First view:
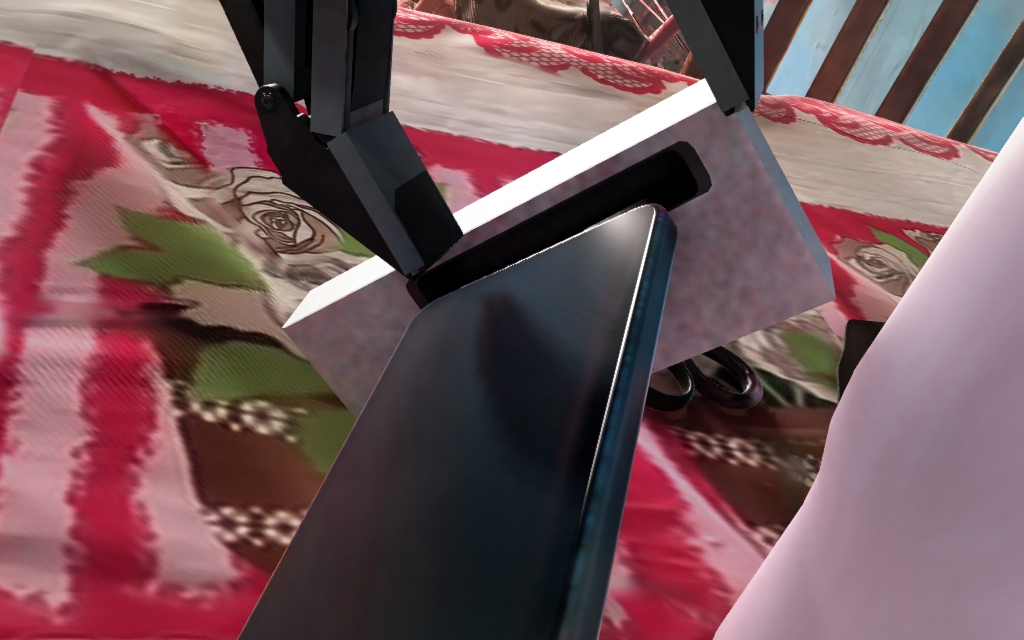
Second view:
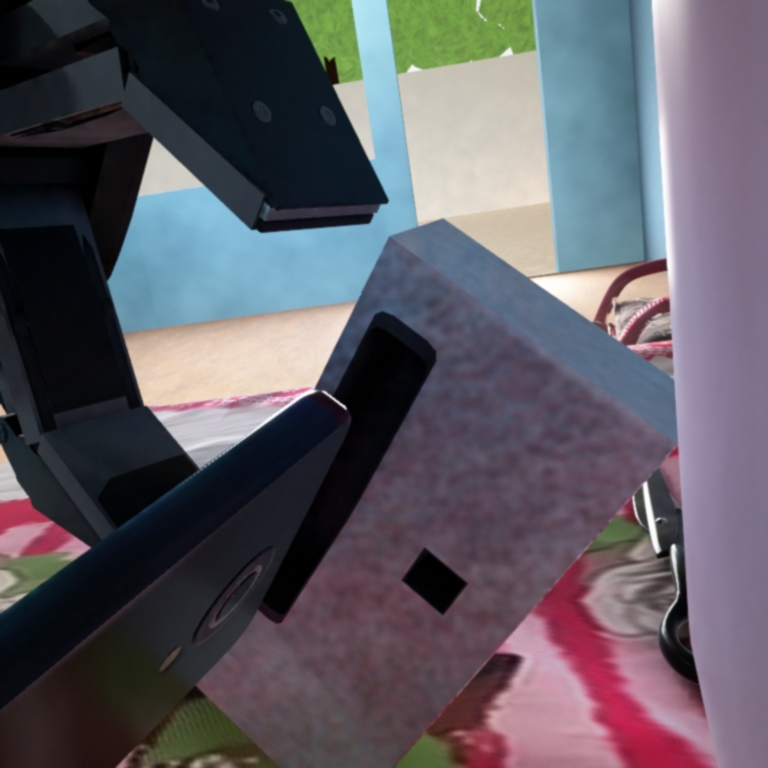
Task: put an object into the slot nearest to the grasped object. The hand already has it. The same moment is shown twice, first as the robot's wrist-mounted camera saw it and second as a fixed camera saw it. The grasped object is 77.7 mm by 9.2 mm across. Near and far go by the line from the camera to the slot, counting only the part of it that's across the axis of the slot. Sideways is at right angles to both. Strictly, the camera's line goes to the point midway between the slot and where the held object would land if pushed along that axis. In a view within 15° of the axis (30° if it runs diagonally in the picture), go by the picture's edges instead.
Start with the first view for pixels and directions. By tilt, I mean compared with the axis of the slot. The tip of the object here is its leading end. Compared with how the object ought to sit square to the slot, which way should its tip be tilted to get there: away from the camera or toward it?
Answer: Away from the camera
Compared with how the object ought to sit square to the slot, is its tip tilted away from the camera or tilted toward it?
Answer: Toward it
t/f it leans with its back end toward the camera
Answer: false
